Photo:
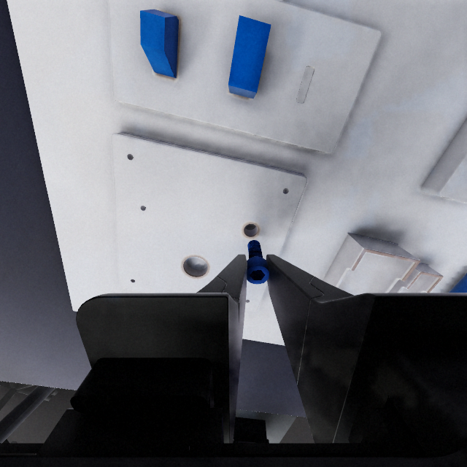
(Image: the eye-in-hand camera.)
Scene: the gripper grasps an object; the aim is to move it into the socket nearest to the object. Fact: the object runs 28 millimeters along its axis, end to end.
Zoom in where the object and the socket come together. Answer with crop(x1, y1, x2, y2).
crop(220, 190, 320, 290)
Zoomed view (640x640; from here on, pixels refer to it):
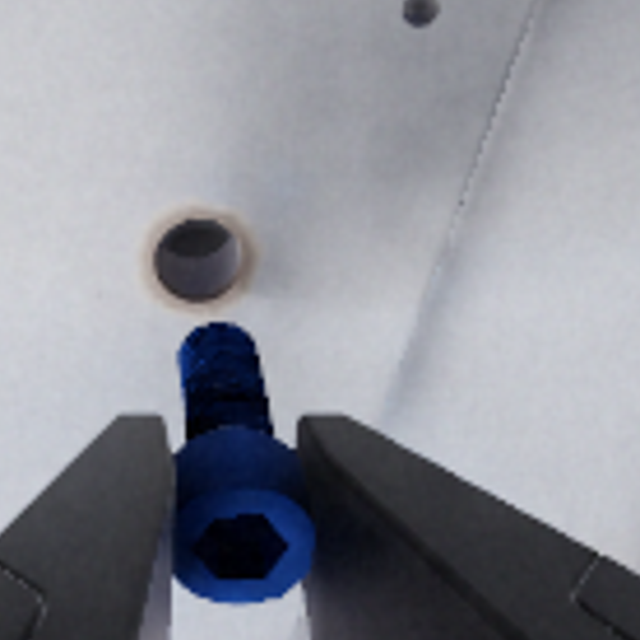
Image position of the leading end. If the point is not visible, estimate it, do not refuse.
[217, 353]
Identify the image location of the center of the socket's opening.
[197, 261]
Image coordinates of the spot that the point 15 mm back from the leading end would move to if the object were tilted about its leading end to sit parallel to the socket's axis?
[228, 440]
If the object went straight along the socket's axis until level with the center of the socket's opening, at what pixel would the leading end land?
[212, 313]
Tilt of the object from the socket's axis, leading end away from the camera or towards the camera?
towards
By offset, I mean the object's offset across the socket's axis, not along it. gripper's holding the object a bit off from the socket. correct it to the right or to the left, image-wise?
to the left
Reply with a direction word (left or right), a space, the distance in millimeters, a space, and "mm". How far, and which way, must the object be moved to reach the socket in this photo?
left 1 mm
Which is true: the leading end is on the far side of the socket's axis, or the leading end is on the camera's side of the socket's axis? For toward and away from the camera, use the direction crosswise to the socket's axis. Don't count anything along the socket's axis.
far side
